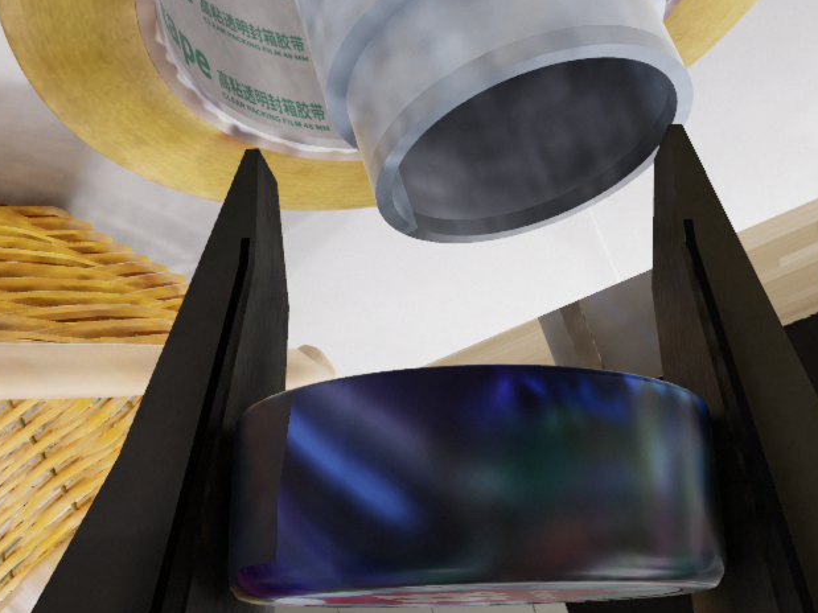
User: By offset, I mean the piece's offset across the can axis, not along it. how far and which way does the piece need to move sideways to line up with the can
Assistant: 17 mm right
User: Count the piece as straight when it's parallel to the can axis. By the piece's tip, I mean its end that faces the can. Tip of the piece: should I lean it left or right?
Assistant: Left.
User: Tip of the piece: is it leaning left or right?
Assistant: Right.
